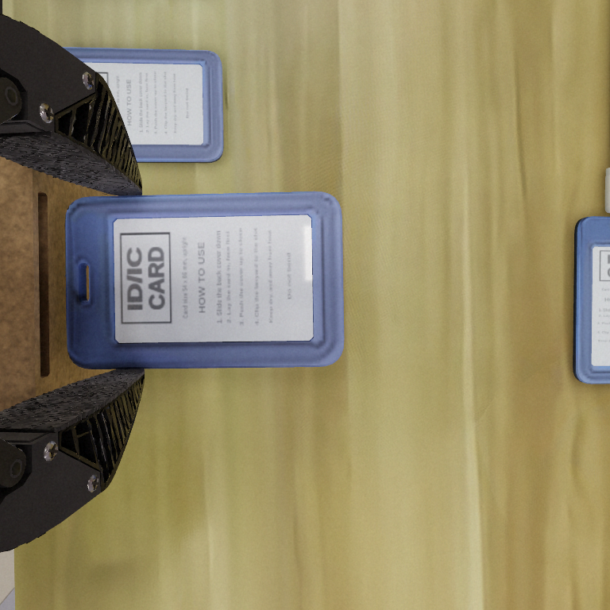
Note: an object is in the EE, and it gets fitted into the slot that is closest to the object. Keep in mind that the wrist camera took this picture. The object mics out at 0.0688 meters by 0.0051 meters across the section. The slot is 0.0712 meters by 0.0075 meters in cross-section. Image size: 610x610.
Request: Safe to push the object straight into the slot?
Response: Not yet. Swing the object's tail end 7° farther from the camera, pivoting on its leading end. Shift the object 7.4 mm closer to the camera. Then slide it straight in.
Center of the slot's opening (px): (43, 284)
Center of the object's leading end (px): (67, 283)
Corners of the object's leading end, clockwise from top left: (63, 207), (69, 209), (72, 357), (65, 359)
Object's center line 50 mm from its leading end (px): (190, 281)
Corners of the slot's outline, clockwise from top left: (37, 190), (47, 194), (49, 375), (40, 379)
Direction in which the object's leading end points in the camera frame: [-1.00, 0.02, 0.04]
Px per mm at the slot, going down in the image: 2.6
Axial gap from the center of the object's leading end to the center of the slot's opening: 5.7 mm
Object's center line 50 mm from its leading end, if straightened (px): (194, 281)
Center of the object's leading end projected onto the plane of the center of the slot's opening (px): (52, 283)
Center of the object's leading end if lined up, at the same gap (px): (59, 284)
